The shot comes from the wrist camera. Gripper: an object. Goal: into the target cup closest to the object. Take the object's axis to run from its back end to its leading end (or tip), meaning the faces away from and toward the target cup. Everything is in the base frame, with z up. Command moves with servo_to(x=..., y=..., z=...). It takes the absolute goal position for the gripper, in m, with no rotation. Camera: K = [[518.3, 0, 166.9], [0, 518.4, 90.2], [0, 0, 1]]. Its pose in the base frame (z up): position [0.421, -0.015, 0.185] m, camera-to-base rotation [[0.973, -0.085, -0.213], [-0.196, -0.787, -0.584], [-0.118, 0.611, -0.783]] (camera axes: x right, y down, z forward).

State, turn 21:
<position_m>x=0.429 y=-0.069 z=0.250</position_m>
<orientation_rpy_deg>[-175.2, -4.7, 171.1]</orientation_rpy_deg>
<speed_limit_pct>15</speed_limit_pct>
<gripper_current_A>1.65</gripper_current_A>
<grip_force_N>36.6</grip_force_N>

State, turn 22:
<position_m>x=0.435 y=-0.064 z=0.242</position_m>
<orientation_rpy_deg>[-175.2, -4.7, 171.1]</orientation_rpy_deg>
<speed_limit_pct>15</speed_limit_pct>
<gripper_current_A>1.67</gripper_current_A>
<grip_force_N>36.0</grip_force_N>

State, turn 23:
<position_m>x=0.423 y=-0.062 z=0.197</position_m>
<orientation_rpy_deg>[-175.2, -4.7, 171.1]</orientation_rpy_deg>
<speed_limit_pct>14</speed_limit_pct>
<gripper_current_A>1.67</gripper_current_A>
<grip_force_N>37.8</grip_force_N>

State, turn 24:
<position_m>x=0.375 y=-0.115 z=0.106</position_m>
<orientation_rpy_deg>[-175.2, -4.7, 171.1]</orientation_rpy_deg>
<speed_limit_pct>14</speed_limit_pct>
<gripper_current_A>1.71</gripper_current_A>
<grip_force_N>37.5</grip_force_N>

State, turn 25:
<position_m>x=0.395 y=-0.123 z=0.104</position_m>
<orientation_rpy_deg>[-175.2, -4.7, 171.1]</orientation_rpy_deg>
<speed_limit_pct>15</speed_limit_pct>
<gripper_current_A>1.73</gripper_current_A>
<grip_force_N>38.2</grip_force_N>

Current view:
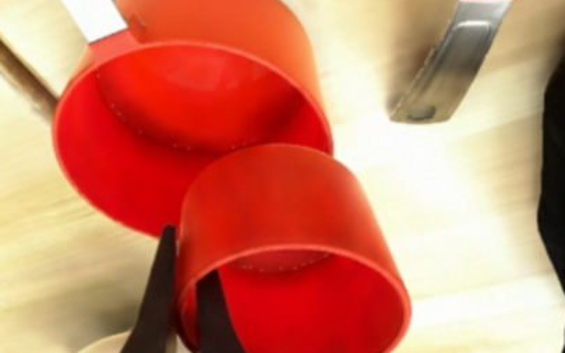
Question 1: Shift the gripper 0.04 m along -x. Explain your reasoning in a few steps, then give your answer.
Now at x=0.395 y=-0.123 z=0.104
Move by x=-0.040 y=0.000 z=0.000
x: 0.395 - 0.040 = 0.355
y: -0.123 + 0.000 = -0.123
z: 0.104 + 0.000 = 0.104
Final answer: servo_to(x=0.355, y=-0.123, z=0.104)
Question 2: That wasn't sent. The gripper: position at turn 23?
x=0.423 y=-0.062 z=0.197
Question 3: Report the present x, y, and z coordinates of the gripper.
x=0.395 y=-0.123 z=0.104
